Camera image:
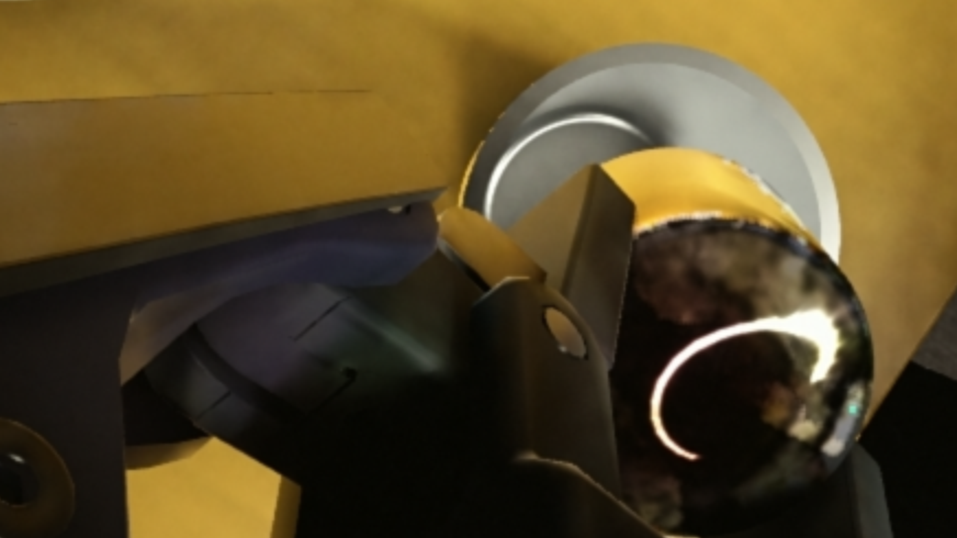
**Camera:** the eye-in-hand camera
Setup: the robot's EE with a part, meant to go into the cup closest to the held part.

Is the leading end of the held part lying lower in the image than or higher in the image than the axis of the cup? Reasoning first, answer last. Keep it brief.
Leading end at [665, 290], cup at [652, 237]
Gap along the axis ≈ 32.7 mm
Pushed straight in, it lands at [626, 271]
Its miss has a component of 33.7 px down in the image
Scale that way ≈ 6.67 px/mm
Offset = 33.7 / 6.67 = 5.1 mm
Answer: Lower

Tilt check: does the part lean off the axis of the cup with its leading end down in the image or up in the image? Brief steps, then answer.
Leading end at [665, 290]
30 mm back along its center line: [704, 390]
If it were straight, that would be at [717, 316]
The difference has a component of 75.2 px down in the image
At about 9.46 px/mm, that's 75.2 / 9.46 = 7.9 mm
Its rear end leans asin(7.9 / 30) = 15° that way, so its leading end points up in the image
Answer: Up

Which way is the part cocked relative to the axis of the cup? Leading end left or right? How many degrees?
Right, 2°
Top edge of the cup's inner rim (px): [652, 63]
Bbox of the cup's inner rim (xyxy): [480, 64, 817, 406]
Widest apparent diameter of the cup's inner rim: 345 px
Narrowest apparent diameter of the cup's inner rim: 337 px
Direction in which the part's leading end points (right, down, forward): [-0.12, -0.32, 0.94]
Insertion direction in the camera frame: [-0.16, -0.06, 0.98]
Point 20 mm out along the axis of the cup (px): [677, 244]
